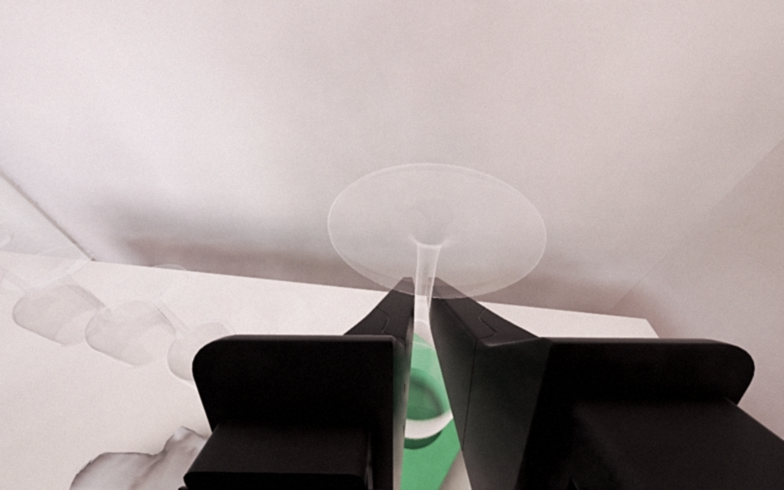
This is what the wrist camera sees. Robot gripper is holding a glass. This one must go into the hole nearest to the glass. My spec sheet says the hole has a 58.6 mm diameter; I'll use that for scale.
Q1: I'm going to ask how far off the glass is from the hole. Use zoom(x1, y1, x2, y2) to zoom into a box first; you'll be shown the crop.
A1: zoom(280, 60, 710, 490)
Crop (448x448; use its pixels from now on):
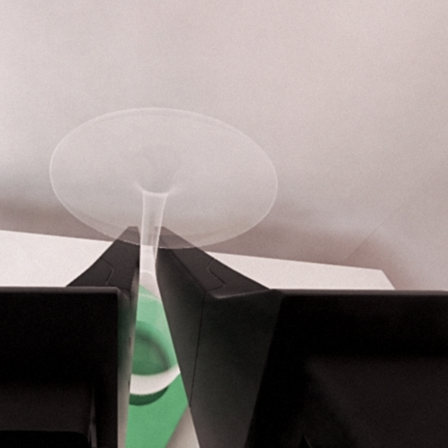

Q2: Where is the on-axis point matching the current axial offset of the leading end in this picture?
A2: [141, 323]

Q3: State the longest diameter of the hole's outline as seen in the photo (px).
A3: 86 px

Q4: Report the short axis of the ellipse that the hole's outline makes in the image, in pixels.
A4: 74 px

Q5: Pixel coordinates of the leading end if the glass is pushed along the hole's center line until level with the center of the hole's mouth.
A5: [133, 372]

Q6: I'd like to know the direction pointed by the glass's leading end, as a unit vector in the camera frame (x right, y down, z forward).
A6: [0.01, 0.73, 0.68]

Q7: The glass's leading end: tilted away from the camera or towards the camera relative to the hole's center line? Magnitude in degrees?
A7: away, 1°

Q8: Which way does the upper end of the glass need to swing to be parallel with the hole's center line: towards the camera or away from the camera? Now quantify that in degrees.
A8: away, 1°

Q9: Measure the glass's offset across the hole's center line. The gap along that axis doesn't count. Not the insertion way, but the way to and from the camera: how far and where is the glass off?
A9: 9.6 mm too close to the camera

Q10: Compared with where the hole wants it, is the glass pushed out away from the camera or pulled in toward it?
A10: Pulled in

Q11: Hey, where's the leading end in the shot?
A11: [137, 339]

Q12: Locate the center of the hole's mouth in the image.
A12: [136, 358]

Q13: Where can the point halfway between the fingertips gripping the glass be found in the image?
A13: [143, 238]

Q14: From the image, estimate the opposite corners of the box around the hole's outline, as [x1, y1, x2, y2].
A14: [99, 320, 174, 405]

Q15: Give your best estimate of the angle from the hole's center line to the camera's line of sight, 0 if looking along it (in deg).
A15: 17°

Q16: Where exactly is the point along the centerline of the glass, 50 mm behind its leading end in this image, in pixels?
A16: [143, 301]
